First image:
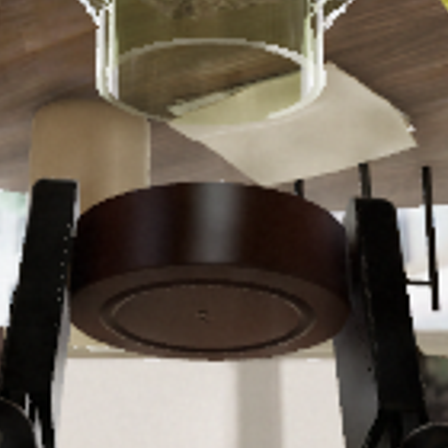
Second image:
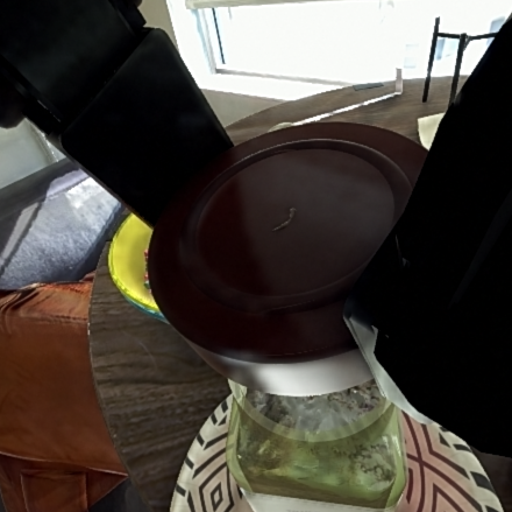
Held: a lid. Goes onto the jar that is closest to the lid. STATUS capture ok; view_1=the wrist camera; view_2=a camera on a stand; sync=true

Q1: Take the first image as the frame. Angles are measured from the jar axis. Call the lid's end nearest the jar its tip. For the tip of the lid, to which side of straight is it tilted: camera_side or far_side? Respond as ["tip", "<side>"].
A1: ["tip", "far_side"]

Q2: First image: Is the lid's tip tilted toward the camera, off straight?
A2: No.
